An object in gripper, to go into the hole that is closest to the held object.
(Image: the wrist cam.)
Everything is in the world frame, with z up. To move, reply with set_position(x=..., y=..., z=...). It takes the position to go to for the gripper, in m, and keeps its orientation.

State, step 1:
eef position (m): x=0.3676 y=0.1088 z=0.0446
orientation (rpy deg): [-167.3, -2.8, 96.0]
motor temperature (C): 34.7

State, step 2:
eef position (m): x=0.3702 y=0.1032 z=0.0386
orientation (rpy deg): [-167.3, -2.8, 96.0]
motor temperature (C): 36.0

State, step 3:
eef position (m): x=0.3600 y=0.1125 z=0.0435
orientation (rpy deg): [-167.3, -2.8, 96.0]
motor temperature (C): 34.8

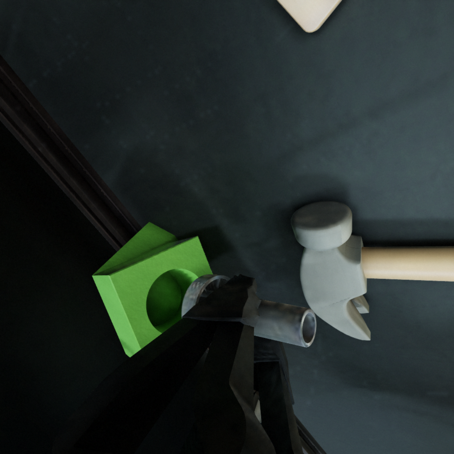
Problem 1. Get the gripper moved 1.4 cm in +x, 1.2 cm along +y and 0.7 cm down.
set_position(x=0.3740, y=0.1245, z=0.0365)
